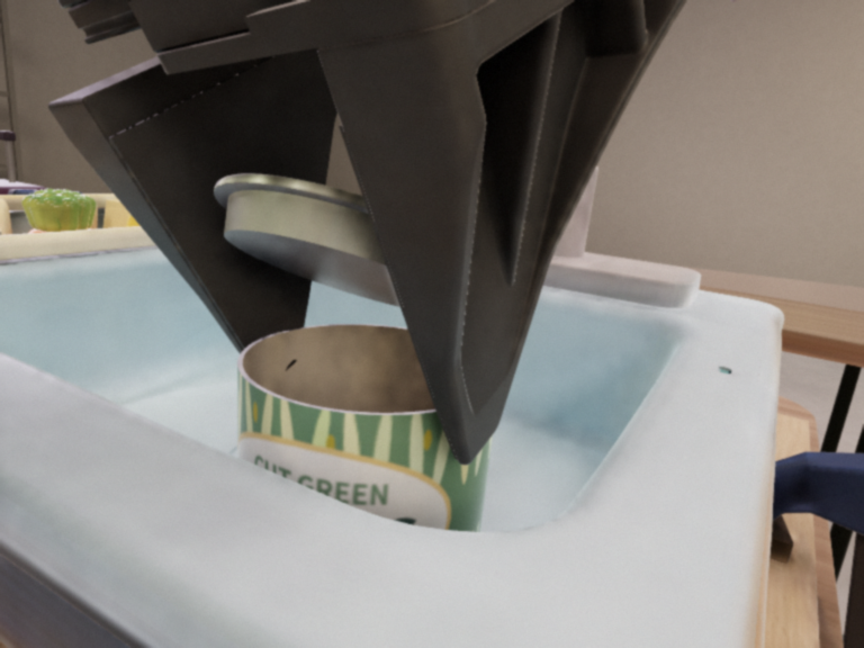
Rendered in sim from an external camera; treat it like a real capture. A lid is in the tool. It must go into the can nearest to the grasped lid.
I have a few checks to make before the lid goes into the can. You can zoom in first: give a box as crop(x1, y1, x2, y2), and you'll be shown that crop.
crop(90, 140, 590, 640)
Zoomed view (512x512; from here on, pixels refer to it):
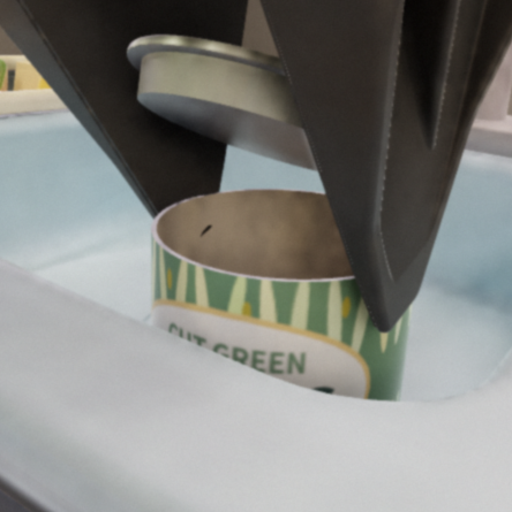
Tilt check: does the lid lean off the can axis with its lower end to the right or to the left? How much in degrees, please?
Left, 13.3 degrees
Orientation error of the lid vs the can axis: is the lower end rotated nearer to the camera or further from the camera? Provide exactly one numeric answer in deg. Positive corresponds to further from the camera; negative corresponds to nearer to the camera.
-20.8
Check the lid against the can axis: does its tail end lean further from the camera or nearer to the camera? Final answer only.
Further
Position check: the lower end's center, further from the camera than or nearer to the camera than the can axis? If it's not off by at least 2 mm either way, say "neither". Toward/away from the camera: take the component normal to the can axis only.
Nearer
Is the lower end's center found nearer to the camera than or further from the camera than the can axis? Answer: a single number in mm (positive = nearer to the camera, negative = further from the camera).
5
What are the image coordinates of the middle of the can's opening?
(289, 226)
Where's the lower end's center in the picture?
(270, 142)
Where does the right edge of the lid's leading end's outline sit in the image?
(396, 180)
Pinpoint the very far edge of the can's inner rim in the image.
(289, 190)
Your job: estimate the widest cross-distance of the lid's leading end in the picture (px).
275 px
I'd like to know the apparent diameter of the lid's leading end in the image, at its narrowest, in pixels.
39 px
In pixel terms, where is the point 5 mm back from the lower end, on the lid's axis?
(276, 120)
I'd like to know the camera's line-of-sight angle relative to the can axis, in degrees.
70.2 degrees
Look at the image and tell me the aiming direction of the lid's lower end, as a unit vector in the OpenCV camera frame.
[-0.28, 0.95, -0.11]
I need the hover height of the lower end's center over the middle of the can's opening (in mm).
21 mm
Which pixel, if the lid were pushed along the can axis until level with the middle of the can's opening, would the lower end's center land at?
(265, 233)
